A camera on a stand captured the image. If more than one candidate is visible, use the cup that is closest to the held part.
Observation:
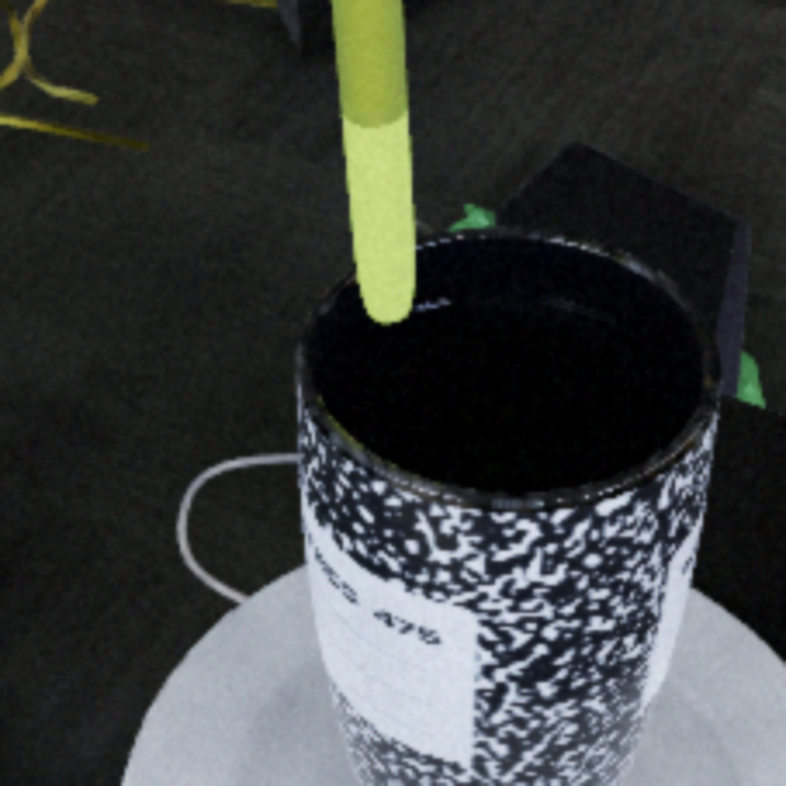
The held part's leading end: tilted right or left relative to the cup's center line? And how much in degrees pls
3 degrees right

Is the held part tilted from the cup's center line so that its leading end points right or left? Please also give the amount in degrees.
3 degrees right

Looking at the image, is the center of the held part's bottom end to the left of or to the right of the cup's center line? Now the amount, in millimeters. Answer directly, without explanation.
24.5 mm left

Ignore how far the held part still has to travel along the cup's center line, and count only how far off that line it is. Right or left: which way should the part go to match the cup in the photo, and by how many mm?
Right, 24.5 mm

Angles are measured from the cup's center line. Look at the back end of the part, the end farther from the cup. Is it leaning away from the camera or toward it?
Toward it

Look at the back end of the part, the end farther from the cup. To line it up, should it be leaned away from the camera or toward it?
Away

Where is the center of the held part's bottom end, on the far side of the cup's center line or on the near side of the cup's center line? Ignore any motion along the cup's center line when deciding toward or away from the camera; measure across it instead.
Far side

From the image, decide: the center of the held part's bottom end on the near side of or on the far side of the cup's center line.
Far side
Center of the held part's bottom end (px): (389, 310)
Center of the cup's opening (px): (507, 349)
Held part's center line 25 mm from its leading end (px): (382, 216)
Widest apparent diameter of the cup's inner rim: 395 px
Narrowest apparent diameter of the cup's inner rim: 256 px
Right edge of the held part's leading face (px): (411, 310)
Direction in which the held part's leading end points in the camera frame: [0.06, 0.75, 0.65]
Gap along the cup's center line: 3.0 mm
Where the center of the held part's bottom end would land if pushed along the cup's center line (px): (389, 321)
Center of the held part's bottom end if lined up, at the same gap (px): (508, 338)
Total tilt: 4 degrees
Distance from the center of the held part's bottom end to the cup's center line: 25.8 mm
